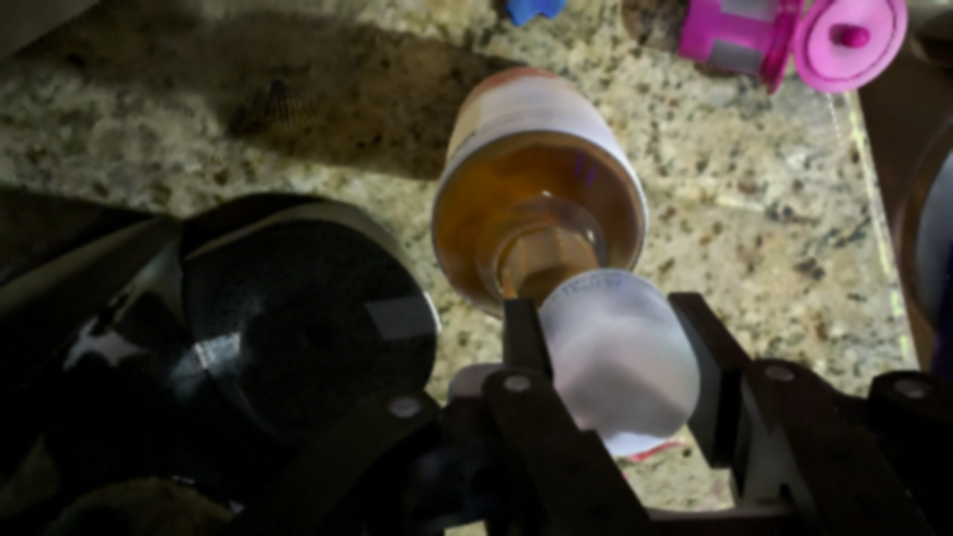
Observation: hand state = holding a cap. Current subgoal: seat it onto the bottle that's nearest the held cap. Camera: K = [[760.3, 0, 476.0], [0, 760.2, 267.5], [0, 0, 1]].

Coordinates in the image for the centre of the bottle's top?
(558, 309)
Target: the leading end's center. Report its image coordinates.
(604, 334)
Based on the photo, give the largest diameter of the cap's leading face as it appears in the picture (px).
141 px
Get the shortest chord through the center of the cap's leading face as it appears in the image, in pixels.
127 px
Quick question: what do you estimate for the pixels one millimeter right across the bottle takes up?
4.3
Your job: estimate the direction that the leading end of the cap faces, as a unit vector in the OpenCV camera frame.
[0.04, -0.36, 0.93]
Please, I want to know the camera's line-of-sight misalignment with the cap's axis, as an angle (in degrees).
27°
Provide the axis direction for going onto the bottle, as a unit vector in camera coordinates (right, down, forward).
[0.03, -0.37, 0.93]
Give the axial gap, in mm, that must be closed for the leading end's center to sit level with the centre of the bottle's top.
14.5 mm
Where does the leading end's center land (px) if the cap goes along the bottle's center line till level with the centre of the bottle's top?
(596, 306)
